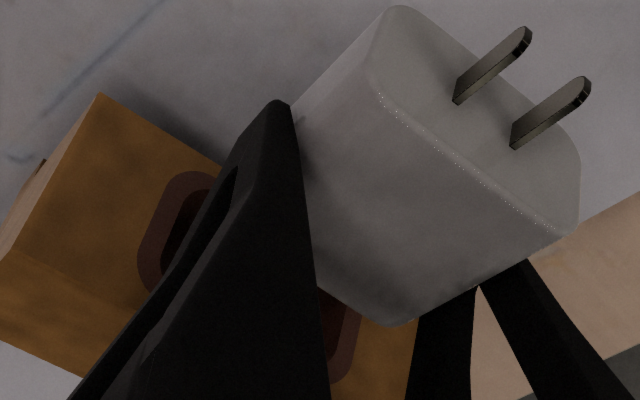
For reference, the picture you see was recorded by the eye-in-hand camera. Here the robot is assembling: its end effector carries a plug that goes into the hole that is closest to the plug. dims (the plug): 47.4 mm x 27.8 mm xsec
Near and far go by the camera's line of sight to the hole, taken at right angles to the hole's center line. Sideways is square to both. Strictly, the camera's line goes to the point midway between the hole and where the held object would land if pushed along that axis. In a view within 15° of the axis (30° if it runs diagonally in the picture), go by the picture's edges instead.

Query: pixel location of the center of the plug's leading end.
(326, 236)

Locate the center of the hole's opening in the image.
(262, 277)

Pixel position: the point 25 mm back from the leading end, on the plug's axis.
(399, 181)

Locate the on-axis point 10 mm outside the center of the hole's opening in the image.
(284, 264)

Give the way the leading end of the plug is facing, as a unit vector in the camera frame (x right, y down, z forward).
[-0.55, 0.46, 0.70]

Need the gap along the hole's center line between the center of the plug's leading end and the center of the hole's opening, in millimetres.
27 mm

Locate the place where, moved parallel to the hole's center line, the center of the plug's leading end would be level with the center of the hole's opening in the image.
(261, 275)

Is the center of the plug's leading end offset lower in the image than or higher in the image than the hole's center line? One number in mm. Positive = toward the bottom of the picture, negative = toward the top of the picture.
0

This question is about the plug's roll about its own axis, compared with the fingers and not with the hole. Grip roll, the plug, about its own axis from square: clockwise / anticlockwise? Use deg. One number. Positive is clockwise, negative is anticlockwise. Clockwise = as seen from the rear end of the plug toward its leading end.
12.7

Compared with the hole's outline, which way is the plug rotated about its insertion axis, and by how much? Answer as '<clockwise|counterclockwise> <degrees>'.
clockwise 5.7

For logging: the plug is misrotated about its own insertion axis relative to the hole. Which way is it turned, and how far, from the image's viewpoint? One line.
clockwise 5.7 degrees

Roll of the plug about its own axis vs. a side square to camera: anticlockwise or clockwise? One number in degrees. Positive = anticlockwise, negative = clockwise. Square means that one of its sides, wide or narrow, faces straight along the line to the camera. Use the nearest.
25.1

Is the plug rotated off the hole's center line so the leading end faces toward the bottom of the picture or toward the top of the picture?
Down
